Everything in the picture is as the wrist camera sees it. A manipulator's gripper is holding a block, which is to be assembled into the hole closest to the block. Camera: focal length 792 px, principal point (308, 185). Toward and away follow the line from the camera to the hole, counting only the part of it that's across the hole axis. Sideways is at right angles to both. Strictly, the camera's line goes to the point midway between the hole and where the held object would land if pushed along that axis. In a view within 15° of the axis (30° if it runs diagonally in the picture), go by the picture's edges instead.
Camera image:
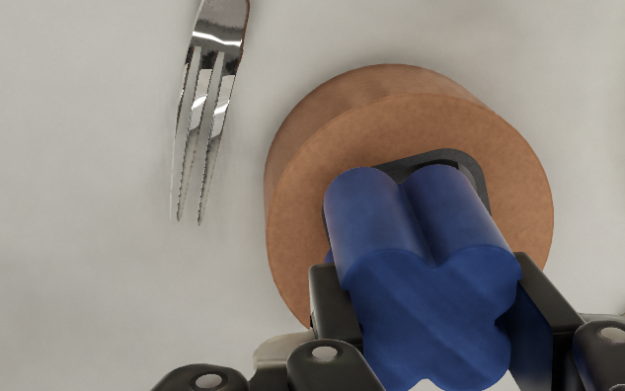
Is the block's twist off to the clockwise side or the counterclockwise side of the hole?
clockwise
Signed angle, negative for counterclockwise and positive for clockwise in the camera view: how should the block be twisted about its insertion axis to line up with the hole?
-14°
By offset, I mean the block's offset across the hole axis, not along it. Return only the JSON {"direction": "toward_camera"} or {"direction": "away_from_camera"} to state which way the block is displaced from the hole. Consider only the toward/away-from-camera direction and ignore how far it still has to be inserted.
{"direction": "toward_camera"}
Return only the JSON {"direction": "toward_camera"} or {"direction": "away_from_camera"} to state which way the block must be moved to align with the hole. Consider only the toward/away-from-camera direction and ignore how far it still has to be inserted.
{"direction": "away_from_camera"}
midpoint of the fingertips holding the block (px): (414, 294)
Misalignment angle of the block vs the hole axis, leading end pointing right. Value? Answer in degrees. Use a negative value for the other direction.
3
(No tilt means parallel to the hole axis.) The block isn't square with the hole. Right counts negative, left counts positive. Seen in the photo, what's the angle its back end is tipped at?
3°
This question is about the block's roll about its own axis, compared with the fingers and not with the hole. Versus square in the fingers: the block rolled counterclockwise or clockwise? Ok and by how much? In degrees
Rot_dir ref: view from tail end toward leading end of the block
2 degrees clockwise
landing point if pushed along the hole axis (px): (388, 216)
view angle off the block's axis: 31 degrees
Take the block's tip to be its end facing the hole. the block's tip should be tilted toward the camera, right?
no
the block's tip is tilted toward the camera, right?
yes
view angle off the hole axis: 25 degrees
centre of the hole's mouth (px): (411, 236)
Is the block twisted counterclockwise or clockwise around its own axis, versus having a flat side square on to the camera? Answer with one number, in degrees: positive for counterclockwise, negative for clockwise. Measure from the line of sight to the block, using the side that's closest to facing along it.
-20
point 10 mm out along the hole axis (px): (419, 252)
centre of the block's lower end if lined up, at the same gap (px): (420, 253)
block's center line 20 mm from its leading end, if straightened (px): (412, 266)
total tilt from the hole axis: 6 degrees
